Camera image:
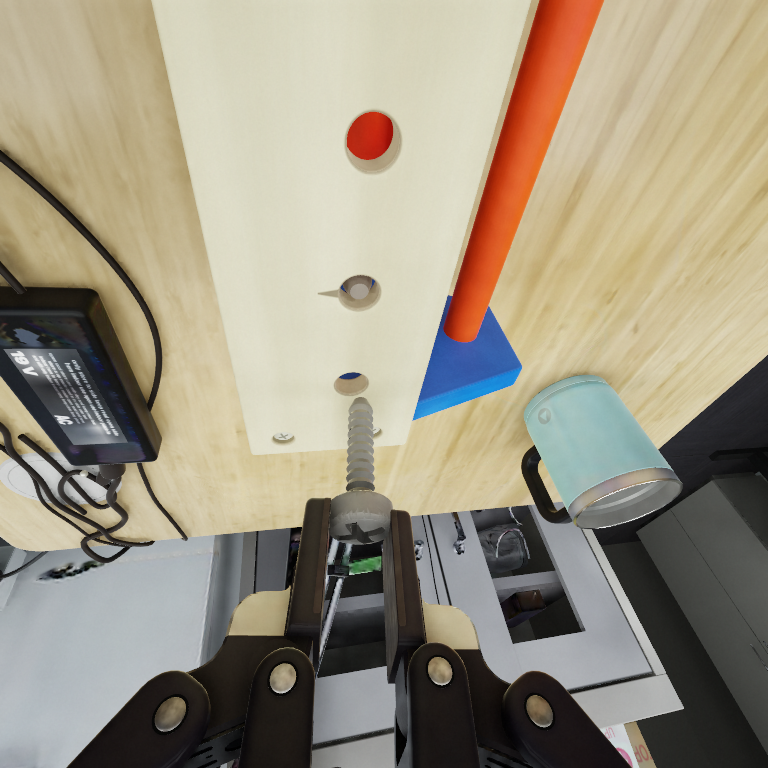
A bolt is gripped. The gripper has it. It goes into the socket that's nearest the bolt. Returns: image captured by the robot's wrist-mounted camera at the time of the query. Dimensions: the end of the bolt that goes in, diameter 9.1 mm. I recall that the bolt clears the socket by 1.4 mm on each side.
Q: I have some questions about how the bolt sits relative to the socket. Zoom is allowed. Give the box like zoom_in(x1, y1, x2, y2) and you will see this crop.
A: zoom_in(310, 330, 440, 460)
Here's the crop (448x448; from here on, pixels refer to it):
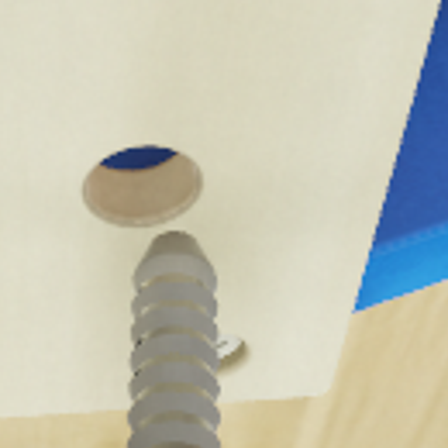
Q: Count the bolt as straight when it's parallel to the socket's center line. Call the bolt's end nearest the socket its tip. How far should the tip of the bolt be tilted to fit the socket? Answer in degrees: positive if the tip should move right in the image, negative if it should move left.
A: -7°
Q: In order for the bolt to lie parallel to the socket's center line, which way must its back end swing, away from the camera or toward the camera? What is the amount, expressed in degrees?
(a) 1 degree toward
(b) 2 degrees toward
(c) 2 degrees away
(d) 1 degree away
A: c
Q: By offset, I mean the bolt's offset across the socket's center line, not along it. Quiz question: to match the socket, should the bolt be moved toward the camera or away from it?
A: Toward it
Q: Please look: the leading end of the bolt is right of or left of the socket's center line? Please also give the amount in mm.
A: Right, 2.4 mm
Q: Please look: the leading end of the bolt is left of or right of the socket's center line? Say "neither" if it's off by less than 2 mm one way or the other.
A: Right
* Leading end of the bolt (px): (174, 248)
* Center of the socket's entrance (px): (142, 188)
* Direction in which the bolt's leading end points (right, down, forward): [-0.04, -0.72, 0.69]
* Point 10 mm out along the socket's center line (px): (153, 259)
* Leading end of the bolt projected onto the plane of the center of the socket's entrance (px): (168, 212)
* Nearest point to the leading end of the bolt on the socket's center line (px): (148, 225)
